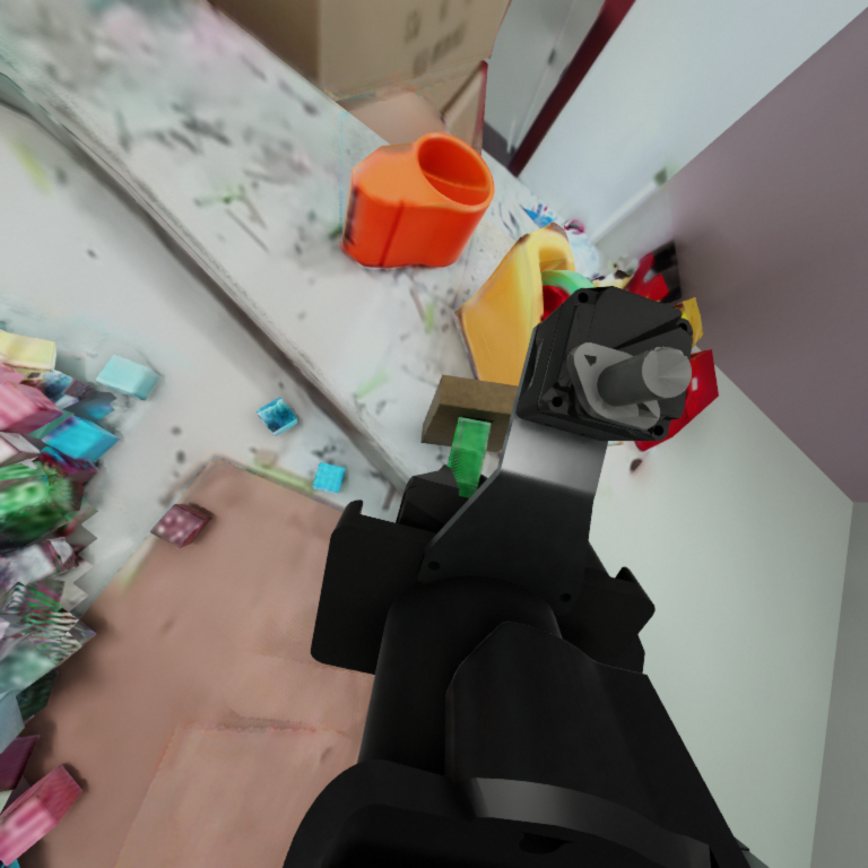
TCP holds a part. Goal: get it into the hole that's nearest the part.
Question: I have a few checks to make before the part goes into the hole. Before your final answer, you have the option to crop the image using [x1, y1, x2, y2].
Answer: [400, 400, 540, 540]
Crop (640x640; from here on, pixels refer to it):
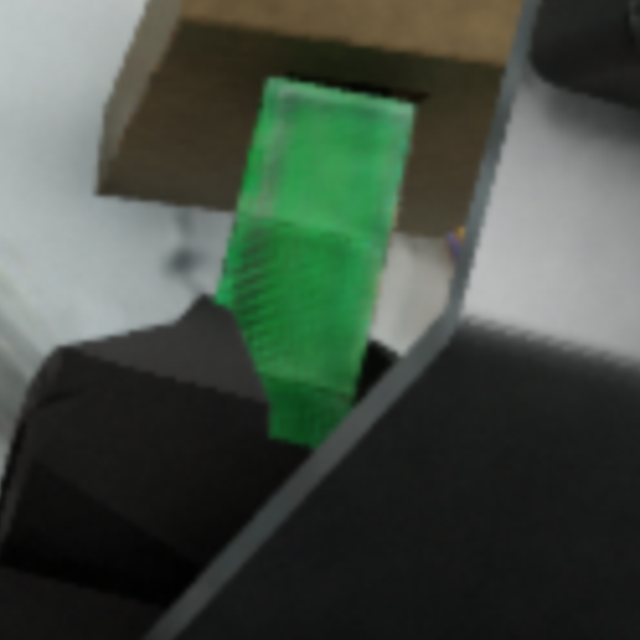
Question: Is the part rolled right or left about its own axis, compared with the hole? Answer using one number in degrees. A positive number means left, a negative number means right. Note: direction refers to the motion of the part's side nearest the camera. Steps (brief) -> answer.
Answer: Across its leading end, its midline runs from (272, 97) to (413, 124)
Matched to the hole, that would run from (274, 92) to (410, 129)
So it's rolled about 16° left
=> +16
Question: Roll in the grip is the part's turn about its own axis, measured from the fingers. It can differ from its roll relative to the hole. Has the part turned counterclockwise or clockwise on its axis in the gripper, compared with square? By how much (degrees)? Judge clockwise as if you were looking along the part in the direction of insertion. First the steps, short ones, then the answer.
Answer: Across its leading end, its midline runs from (272, 97) to (413, 124)
Square in the fingers, that would run from (273, 92) to (410, 129)
So it's rolled about 16° counterclockwise
=> 16° counterclockwise
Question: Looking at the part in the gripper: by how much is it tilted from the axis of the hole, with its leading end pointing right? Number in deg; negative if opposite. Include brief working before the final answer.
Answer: Leading end at (342, 111)
30 mm back along its center line: (296, 316)
If it were straight, that would be at (327, 322)
The difference has a component of 31.0 px left
At about 7.38 px/mm, that's 31.0 / 7.38 = 4.2 mm
Its back end leans asin(4.2 / 30) = 8° that way, so its leading end points right
=> +8
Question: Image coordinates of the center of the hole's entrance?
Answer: (339, 102)
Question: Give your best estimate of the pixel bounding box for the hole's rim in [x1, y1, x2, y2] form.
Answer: [254, 73, 431, 128]
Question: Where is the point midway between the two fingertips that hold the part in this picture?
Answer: (274, 357)
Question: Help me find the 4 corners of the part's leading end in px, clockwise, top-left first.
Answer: (267, 75), (415, 103), (411, 144), (277, 118)
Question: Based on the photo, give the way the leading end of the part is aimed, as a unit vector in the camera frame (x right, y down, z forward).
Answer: [0.24, -0.94, 0.23]
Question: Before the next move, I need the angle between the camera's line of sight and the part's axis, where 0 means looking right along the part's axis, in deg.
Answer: 73
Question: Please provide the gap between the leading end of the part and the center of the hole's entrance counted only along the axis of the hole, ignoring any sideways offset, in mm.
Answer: 3.8
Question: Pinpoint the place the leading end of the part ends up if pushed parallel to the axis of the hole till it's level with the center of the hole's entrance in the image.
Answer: (344, 85)
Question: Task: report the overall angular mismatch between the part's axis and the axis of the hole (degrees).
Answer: 8
